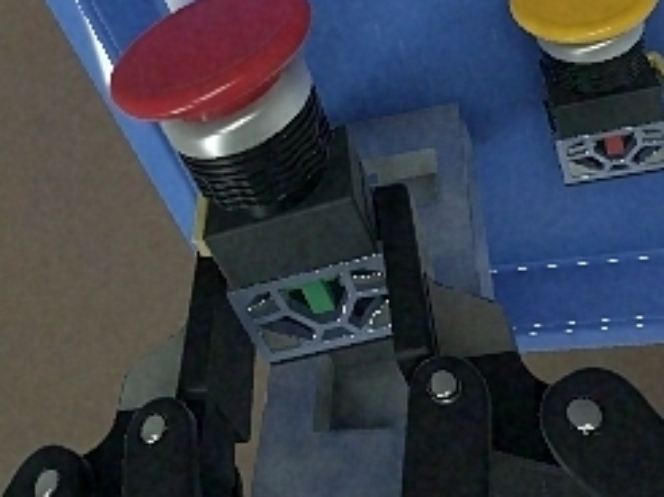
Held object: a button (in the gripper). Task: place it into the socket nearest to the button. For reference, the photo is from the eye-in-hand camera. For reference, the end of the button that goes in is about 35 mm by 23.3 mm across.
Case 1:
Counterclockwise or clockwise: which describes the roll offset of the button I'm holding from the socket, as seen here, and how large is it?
Counterclockwise, 8°.
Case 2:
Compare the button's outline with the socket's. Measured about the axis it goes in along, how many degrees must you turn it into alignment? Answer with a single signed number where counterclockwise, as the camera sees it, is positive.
-8 degrees
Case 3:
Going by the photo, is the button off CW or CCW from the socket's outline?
It's off 8° CCW.
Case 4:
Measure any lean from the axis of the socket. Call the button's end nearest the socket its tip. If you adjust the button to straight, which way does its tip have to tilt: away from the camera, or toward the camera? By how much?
Away from the camera, 3 degrees
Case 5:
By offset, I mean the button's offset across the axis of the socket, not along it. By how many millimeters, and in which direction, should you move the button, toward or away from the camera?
2.8 mm away from the camera
